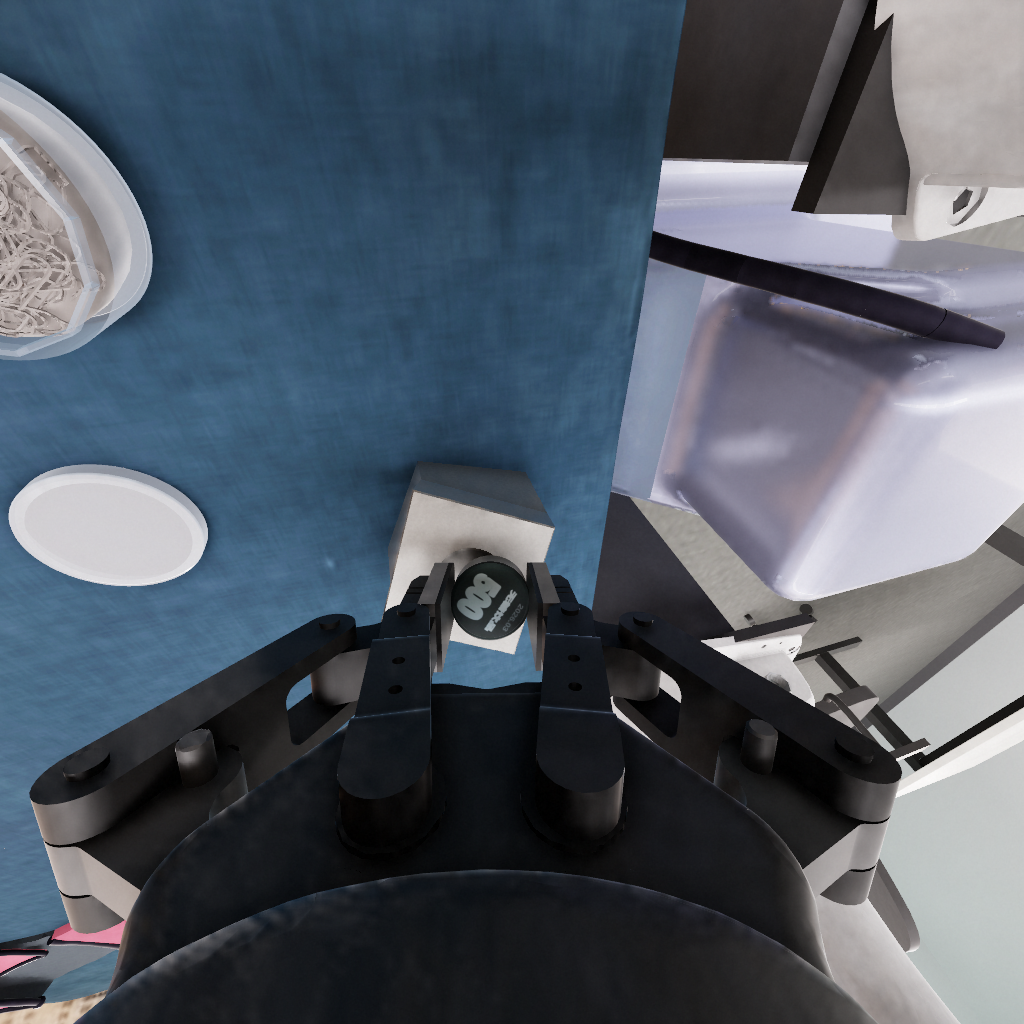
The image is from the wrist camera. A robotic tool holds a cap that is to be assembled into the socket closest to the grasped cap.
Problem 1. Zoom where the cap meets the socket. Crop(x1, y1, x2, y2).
crop(380, 480, 580, 680)
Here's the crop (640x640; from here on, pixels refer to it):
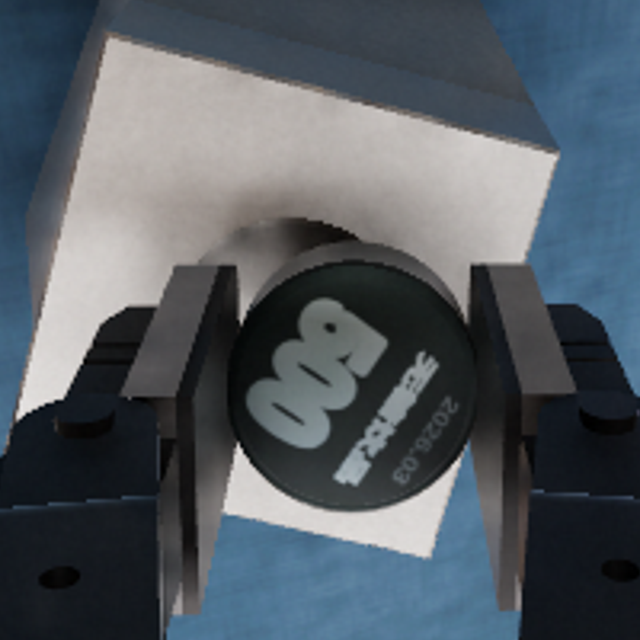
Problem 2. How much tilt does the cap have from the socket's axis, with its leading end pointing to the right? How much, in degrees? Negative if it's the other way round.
2
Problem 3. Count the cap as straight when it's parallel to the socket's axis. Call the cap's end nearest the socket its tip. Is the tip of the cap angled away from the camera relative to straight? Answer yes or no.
yes
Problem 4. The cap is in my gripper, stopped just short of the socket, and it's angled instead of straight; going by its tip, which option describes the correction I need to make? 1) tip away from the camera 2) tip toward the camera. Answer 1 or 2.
2
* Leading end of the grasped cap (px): (354, 356)
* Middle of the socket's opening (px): (291, 326)
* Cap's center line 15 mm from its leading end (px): (353, 388)
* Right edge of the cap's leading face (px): (471, 357)
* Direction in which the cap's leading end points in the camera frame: [-0.04, -0.05, 1.00]
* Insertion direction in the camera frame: [-0.06, -0.24, 0.97]
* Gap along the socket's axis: 9.4 mm
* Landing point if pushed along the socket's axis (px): (353, 324)
